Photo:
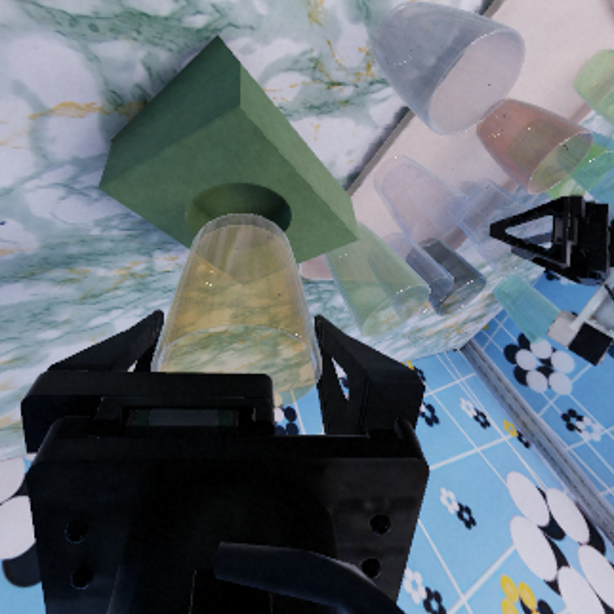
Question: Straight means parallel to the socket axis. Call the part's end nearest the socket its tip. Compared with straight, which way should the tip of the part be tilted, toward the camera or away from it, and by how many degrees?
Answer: Toward the camera, 11°

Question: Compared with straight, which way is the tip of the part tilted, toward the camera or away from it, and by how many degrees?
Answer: Away from the camera, 11°

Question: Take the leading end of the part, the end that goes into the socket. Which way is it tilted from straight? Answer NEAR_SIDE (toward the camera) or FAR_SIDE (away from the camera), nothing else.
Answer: FAR_SIDE

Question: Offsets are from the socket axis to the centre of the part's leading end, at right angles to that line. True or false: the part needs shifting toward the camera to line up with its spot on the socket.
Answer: False
